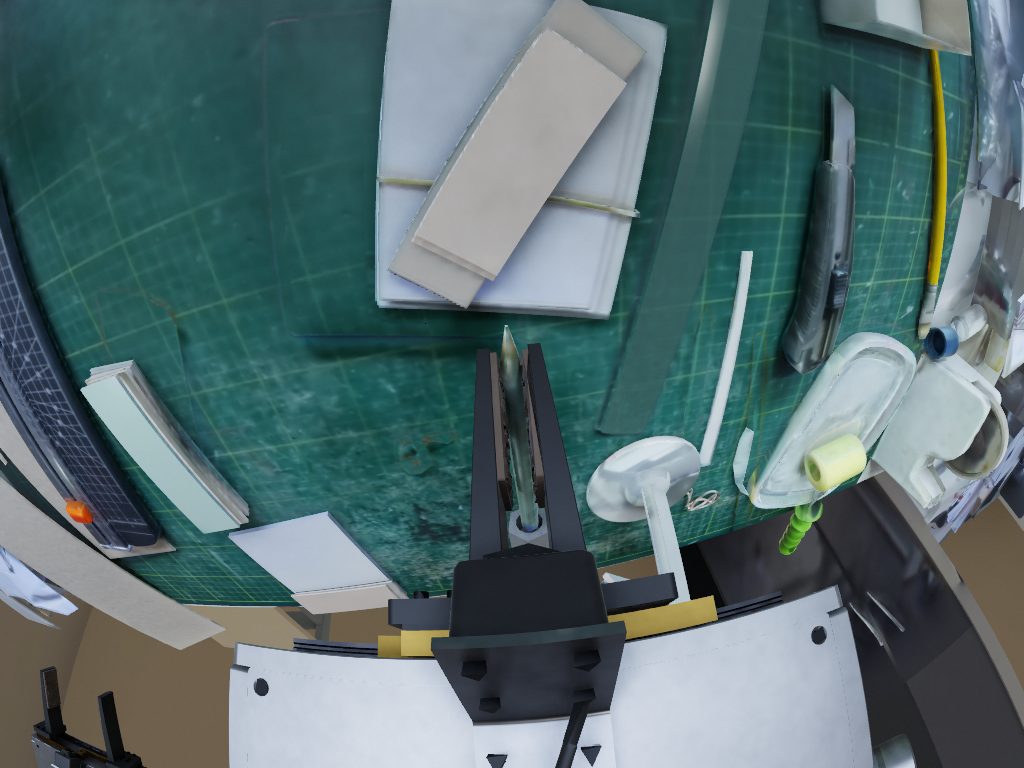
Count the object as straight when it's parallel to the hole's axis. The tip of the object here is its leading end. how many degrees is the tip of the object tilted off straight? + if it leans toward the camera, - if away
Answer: -11°
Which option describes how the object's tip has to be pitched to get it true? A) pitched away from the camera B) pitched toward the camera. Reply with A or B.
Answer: B
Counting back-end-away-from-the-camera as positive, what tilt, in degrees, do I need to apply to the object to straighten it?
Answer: 11 degrees
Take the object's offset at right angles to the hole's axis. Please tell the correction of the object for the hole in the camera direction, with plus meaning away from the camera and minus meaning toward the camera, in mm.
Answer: +2.5 mm
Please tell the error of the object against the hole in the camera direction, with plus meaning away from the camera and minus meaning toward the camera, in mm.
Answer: -2.5 mm
